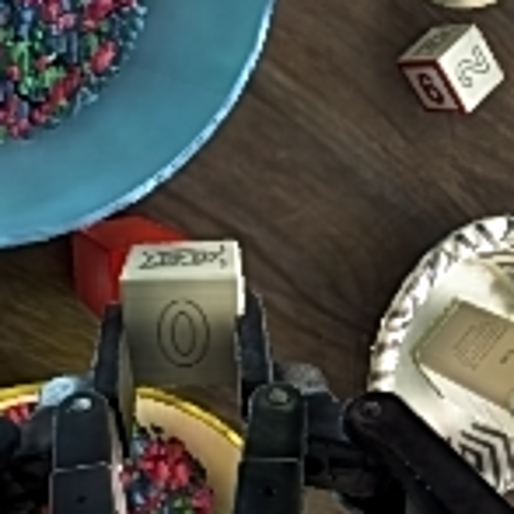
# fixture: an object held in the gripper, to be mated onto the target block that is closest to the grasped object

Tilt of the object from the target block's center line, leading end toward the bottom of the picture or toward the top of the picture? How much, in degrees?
Up, 6°
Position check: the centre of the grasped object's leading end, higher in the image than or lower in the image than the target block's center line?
Higher
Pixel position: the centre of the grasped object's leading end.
(186, 291)
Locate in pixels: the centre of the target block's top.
(155, 290)
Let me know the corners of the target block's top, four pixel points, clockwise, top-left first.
(108, 251), (196, 240), (199, 326), (115, 340)
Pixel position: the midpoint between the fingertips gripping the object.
(186, 326)
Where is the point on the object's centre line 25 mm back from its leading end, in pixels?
(184, 326)
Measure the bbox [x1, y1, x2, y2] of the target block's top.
[108, 240, 199, 340]
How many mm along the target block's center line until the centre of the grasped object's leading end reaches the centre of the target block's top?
Hard to tell at this size: roughly 6 to 29 mm. A closer look would settle it.
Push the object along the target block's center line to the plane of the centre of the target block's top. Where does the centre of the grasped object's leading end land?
(159, 273)
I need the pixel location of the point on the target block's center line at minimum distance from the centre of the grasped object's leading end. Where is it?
(182, 310)
